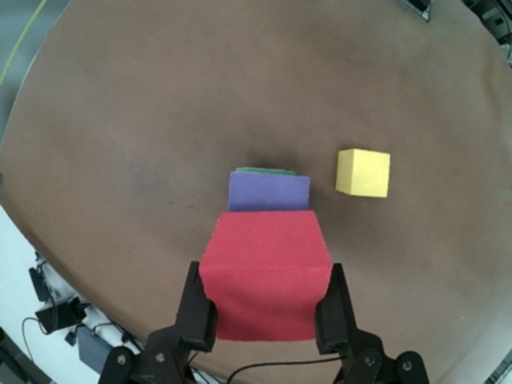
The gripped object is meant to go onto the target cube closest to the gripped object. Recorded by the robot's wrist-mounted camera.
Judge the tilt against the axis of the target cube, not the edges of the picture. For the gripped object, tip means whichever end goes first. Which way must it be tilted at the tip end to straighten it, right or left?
left
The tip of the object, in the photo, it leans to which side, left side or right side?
right
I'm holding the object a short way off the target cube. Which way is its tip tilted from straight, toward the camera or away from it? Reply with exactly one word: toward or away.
toward
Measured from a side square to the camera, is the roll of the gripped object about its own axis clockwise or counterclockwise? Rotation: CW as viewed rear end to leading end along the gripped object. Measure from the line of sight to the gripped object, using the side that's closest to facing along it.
Counterclockwise
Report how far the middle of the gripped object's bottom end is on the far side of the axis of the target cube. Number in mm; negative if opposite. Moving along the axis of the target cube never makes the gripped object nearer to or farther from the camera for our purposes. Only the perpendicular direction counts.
21
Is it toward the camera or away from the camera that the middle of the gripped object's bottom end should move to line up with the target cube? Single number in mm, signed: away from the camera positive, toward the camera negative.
-21
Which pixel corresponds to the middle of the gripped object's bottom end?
(267, 247)
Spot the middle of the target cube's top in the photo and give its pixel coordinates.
(267, 214)
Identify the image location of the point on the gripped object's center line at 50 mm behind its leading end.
(266, 300)
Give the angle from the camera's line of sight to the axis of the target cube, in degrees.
13°
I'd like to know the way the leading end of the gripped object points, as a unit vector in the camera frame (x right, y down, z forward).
[0.06, -0.38, 0.92]
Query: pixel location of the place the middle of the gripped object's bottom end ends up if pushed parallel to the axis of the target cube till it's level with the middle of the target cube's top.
(267, 242)
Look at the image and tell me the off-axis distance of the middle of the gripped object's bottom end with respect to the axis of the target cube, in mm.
22 mm
